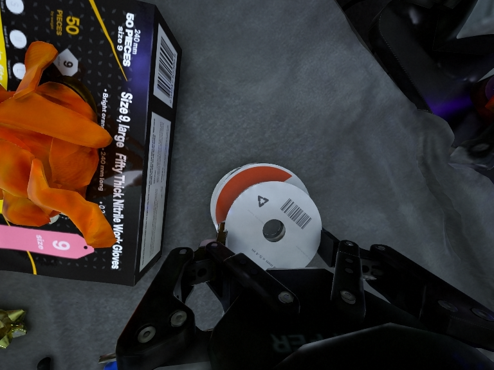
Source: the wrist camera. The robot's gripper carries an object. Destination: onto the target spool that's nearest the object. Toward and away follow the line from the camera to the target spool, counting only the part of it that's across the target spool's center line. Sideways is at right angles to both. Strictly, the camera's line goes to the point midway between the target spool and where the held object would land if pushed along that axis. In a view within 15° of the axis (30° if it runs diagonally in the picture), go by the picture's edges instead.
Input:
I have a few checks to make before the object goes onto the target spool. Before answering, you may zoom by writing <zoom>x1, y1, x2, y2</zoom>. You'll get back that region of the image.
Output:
<zoom>140, 90, 360, 310</zoom>
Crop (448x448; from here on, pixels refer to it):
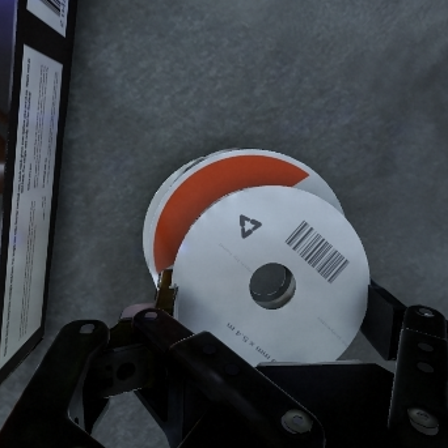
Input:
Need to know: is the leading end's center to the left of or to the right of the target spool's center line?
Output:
right
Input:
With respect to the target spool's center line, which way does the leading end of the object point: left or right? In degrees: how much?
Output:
left, 5°
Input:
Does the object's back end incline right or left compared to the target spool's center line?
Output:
right
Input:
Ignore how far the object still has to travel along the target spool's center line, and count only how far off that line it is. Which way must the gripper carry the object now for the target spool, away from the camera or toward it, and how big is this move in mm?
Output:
Toward the camera, 10.1 mm.
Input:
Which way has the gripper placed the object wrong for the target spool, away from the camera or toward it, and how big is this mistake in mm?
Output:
Away from the camera, 10.1 mm.
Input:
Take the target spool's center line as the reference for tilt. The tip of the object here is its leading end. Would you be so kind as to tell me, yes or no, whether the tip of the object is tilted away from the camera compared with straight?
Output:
Yes
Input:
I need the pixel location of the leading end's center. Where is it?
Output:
(264, 274)
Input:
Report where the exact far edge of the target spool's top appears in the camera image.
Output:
(287, 335)
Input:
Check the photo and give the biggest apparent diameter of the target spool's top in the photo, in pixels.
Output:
203 px
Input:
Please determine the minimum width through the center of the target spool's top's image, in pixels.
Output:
192 px
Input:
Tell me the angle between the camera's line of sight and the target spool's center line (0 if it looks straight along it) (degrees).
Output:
20°
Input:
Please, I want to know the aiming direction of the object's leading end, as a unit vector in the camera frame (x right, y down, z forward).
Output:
[-0.07, -0.01, 1.00]
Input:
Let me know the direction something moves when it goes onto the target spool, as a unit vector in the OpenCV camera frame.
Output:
[-0.04, -0.15, 0.99]
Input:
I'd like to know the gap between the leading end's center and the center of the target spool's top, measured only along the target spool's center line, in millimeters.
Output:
8.8 mm
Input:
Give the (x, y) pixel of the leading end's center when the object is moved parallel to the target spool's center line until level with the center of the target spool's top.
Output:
(261, 267)
